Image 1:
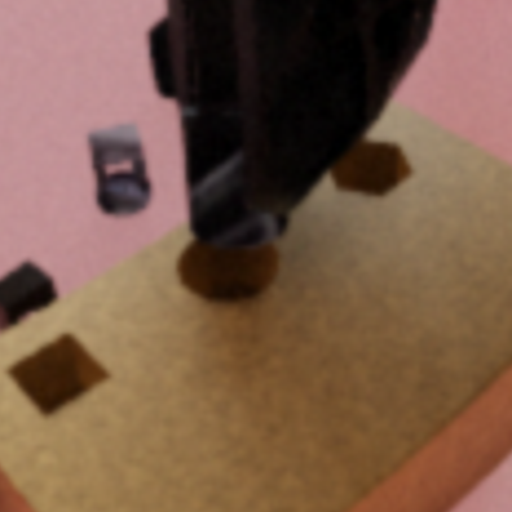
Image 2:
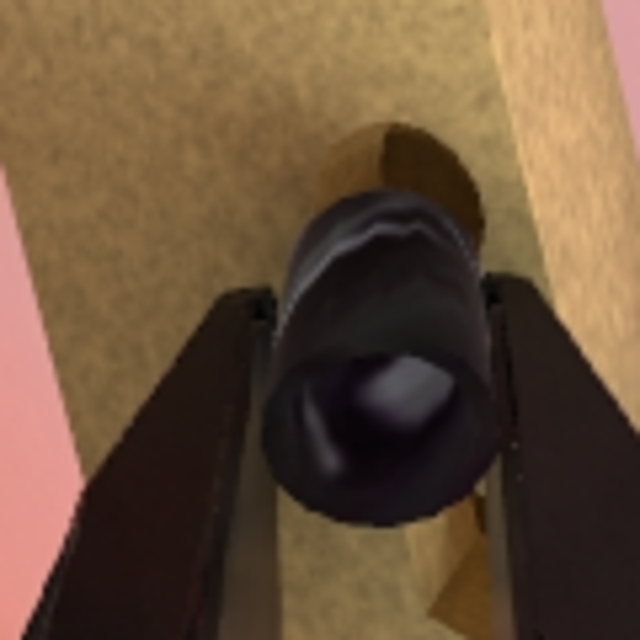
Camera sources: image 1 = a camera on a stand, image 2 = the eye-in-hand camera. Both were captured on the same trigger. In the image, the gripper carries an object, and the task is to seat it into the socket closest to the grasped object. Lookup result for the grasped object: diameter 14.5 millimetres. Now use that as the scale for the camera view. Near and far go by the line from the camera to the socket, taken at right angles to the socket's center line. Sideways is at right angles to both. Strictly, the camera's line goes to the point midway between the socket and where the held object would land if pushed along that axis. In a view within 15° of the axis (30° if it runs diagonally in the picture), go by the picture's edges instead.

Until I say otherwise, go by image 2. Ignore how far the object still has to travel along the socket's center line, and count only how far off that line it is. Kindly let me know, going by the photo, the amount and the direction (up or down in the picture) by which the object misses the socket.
Down, 2.0 mm
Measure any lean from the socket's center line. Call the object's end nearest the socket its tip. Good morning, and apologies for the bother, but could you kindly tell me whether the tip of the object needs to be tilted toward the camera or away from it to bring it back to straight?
Toward
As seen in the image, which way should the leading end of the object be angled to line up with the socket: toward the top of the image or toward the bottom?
bottom
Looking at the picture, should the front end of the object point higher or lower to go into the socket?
lower
